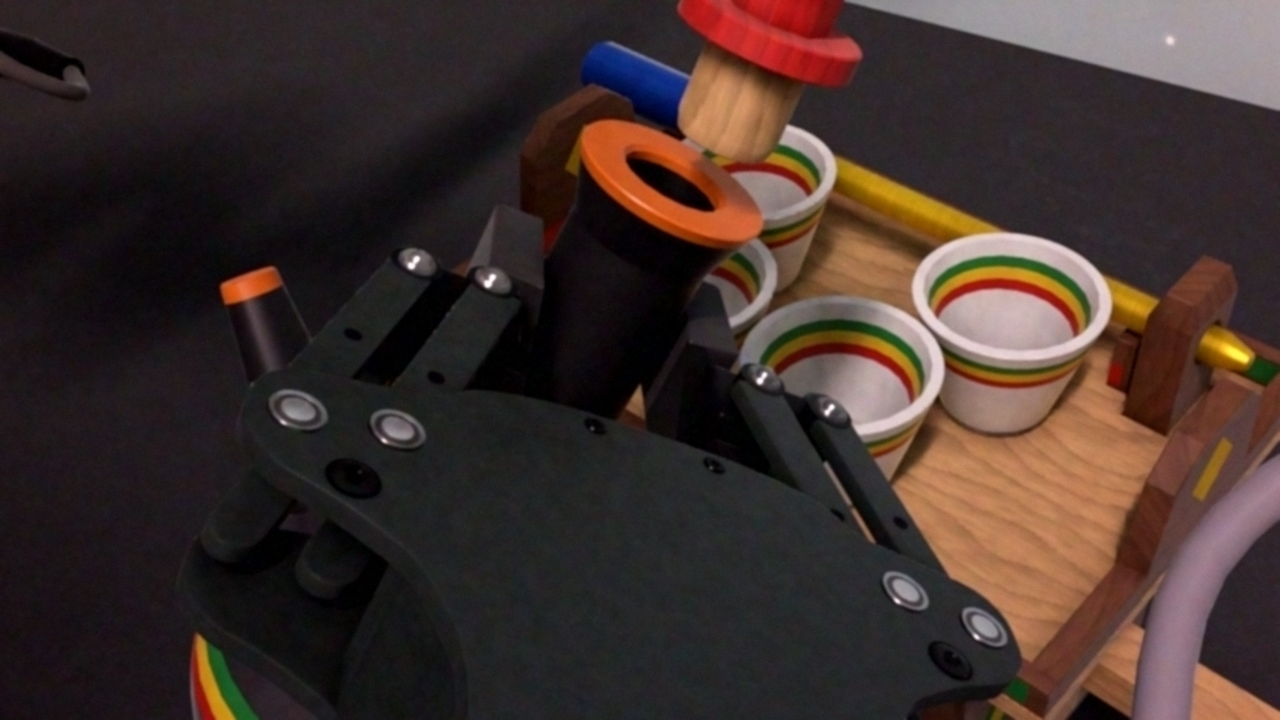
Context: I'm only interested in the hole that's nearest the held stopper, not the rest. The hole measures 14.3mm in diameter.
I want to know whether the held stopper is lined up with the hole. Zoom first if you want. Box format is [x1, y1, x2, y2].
[530, 0, 920, 390]
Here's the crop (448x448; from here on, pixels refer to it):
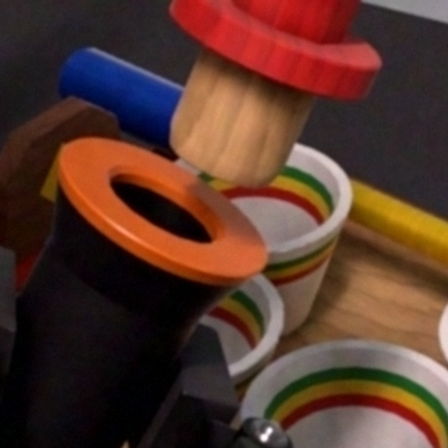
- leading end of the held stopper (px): [219, 163]
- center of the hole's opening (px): [166, 203]
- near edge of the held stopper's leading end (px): [211, 178]
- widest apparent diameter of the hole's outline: 124 px
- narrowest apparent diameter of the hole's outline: 44 px
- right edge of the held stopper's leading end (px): [272, 187]
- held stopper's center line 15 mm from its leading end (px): [272, 43]
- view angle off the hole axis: 68.9 degrees
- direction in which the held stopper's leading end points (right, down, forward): [-0.36, 0.82, 0.44]
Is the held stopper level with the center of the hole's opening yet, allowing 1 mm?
no
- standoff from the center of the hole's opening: 0.8 cm
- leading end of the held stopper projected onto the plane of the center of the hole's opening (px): [185, 222]
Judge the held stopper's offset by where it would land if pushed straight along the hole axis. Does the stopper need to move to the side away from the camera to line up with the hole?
Yes
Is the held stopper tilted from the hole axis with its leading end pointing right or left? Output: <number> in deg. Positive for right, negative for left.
6.2
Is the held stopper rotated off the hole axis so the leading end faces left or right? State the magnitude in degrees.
right, 6.2 degrees
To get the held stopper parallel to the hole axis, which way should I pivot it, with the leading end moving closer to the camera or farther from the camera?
farther
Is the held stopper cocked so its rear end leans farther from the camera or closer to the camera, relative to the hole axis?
farther
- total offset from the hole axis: 0.4 cm
